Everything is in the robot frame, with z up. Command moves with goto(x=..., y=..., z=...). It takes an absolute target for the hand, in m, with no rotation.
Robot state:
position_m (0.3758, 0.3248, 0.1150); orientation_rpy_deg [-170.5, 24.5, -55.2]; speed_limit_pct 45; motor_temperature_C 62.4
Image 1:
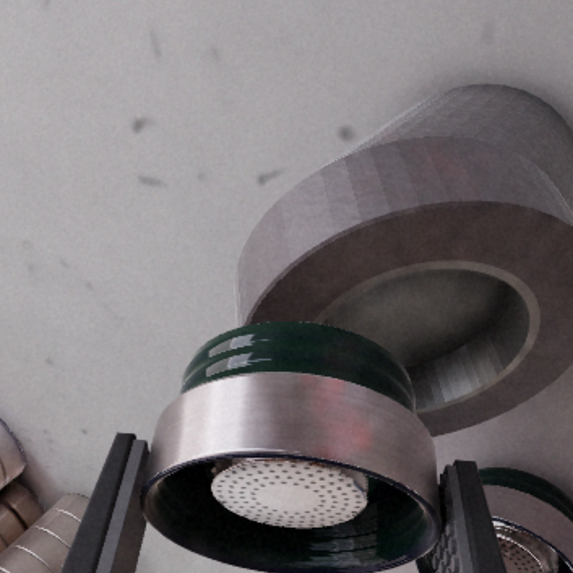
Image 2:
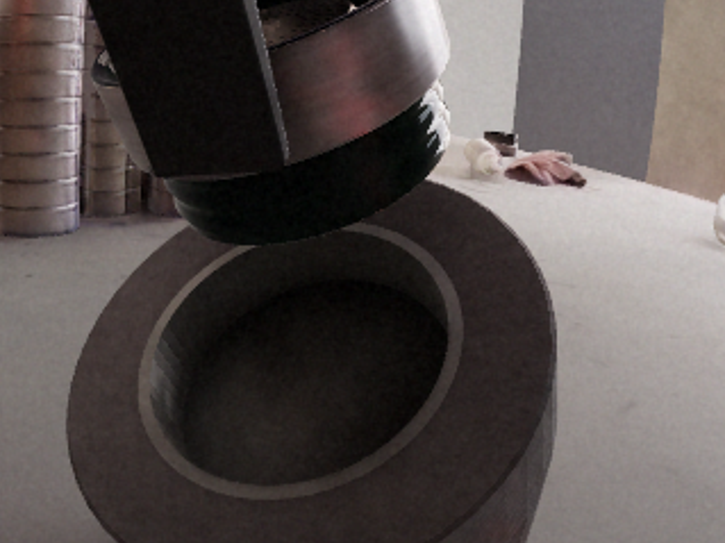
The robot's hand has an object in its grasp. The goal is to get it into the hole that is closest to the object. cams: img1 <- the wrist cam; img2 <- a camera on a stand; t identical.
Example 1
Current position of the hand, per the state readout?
(0.3758, 0.3248, 0.1150)
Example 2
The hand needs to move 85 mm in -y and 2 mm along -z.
goto(x=0.3758, y=0.2398, z=0.1130)
